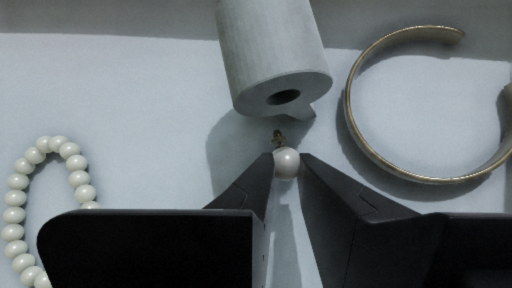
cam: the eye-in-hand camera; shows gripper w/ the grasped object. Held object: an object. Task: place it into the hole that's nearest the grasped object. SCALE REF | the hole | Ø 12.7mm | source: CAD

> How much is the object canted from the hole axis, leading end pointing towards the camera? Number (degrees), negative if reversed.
-4
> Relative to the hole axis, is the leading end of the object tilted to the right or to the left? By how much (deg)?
left, 1°
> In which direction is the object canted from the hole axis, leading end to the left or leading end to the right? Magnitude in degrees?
left, 1°
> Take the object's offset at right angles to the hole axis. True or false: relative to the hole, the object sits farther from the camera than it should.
True
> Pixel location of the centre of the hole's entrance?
(283, 97)
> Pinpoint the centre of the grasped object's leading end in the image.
(276, 130)
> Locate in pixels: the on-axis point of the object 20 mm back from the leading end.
(289, 178)
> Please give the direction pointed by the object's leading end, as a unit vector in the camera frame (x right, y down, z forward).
[-0.23, -0.93, 0.30]
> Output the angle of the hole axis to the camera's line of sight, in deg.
69°
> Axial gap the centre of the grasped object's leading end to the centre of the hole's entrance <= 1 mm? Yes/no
no
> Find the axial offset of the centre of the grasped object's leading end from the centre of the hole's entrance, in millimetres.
6.9 mm
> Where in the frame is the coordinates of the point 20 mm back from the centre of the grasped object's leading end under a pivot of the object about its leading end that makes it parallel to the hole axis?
(288, 179)
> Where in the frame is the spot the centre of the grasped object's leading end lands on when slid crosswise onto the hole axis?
(287, 115)
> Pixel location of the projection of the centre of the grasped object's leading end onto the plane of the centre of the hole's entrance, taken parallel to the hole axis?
(272, 114)
